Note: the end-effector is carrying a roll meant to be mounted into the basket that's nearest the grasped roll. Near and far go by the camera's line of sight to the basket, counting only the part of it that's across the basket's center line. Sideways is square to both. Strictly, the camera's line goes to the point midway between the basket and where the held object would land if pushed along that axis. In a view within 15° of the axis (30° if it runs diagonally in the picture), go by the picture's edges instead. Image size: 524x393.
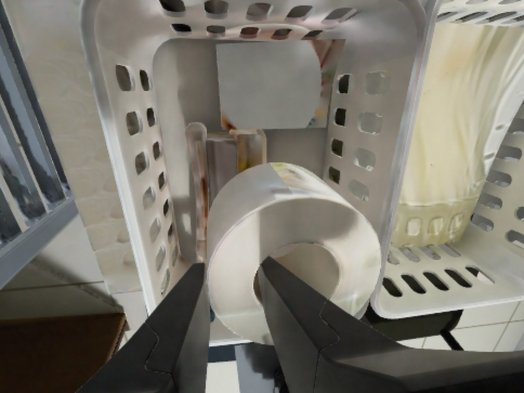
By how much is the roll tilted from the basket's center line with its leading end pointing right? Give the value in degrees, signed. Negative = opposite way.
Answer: 0
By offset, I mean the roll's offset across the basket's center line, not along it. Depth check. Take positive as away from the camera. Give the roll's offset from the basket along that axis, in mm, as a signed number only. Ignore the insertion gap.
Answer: +7.8
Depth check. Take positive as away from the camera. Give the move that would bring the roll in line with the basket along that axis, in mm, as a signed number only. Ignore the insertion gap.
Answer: -7.8
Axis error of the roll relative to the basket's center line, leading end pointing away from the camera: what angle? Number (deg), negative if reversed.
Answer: -1
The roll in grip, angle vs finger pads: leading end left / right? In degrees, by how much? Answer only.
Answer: 0 deg
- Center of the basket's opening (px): [267, 211]
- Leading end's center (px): [273, 230]
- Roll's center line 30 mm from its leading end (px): [289, 264]
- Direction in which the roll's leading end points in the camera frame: [-0.17, -0.51, 0.84]
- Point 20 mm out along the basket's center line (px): [275, 229]
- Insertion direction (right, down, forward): [-0.16, -0.49, 0.85]
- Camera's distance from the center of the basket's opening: 13.5 cm
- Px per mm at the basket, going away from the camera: 2.1
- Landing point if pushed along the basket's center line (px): [272, 226]
